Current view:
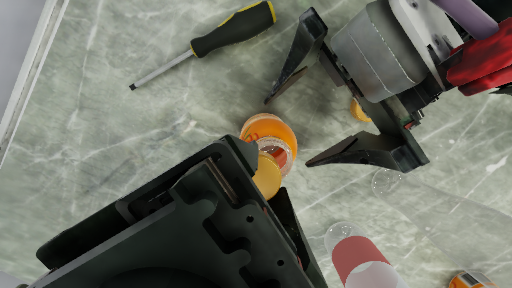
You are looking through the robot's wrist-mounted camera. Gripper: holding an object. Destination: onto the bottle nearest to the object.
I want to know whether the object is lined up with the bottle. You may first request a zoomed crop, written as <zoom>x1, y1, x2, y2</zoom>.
<zoom>190, 90, 330, 230</zoom>
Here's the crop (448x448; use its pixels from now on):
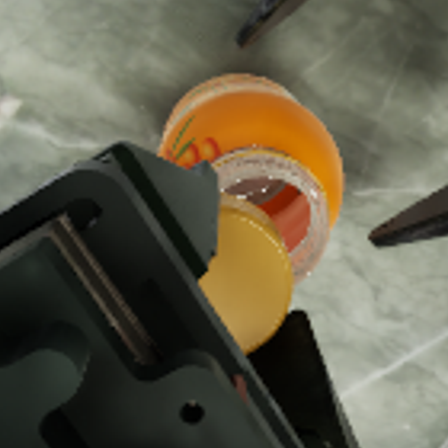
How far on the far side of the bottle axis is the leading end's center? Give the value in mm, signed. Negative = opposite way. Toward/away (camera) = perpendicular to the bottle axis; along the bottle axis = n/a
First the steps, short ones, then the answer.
Leading end at (208, 268), bottle at (261, 235)
Gap along the axis ≈ 4.6 mm
Pushed straight on, it lands at (208, 261)
Its miss has a component of 19.0 px to the far side
Scale that way ≈ 3.61 px/mm
Offset = 19.0 / 3.61 = 5.3 mm
Answer: 5.3
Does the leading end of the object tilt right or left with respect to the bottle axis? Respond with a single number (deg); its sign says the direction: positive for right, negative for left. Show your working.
Leading end at (208, 268)
10 mm back along its center line: (210, 283)
If it were straight, that would be at (209, 284)
The difference has a component of 1.6 px right
At about 4.16 px/mm, that's 1.6 / 4.16 = 0.4 mm
Its back end leans asin(0.4 / 10) = 2° that way, so its leading end points left
Answer: -2
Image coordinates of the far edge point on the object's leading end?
(219, 340)
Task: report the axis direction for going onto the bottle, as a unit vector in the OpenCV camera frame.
[-0.01, -0.23, 0.97]
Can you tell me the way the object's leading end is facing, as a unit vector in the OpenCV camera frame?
[-0.05, -0.20, 0.98]
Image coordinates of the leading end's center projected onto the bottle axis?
(263, 241)
